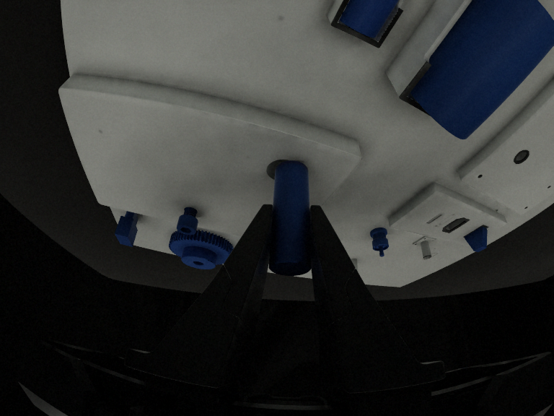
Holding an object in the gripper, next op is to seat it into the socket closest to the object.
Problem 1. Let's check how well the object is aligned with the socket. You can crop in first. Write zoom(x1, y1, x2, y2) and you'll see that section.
zoom(210, 130, 390, 310)
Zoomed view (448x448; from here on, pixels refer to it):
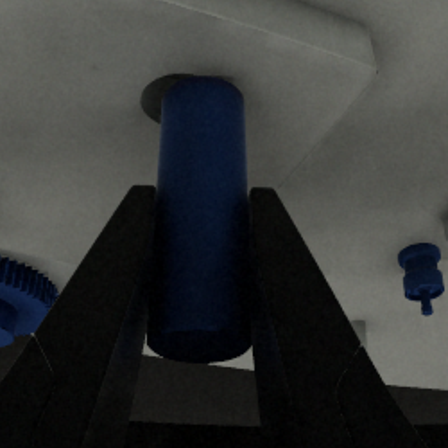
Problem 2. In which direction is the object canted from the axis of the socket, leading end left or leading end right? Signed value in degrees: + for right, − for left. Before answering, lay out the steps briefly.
Leading end at (203, 102)
30 mm back along its center line: (201, 237)
If it were straight, that would be at (200, 239)
The difference has a component of 1.2 px right
At about 5.92 px/mm, that's 1.2 / 5.92 = 0.2 mm
Its back end leans asin(0.2 / 30) = 0° that way
So: 0
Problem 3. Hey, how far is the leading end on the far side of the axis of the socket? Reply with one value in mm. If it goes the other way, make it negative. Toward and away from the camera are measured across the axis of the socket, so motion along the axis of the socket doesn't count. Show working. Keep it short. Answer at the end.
Leading end at (203, 102), socket at (182, 103)
Gap along the axis ≈ 1.7 mm
Pushed straight in, it lands at (203, 96)
Its miss has a component of 7.5 px towards the camera
Scale that way ≈ 3.3 px/mm
Offset = 7.5 / 3.3 = 2.3 mm
So: -2.3
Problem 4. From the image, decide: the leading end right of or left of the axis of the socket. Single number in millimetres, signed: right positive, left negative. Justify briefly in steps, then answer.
Leading end at (203, 102), socket at (182, 103)
Gap along the axis ≈ 1.7 mm
Pushed straight in, it lands at (203, 96)
Its miss has a component of 20.3 px right
Scale that way ≈ 5.05 px/mm
Offset = 20.3 / 5.05 = 4.0 mm
So: 4.0
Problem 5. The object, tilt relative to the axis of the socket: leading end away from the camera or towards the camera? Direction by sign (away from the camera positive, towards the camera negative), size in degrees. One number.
1
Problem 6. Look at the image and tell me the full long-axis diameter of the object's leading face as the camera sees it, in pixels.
82 px
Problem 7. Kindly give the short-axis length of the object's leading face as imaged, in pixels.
55 px
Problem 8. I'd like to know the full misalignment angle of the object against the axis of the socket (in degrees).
1°
